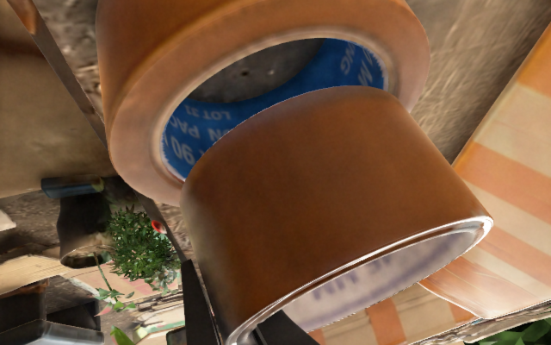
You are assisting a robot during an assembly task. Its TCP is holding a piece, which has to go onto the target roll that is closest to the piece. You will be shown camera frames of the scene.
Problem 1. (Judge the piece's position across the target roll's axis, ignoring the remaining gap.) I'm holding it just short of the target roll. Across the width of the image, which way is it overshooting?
To the right.
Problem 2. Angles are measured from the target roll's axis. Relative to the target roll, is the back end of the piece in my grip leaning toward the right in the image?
Yes
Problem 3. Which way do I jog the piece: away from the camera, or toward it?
toward
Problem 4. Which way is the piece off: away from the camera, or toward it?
away
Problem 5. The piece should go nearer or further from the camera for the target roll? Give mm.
Nearer, 19.6 mm.
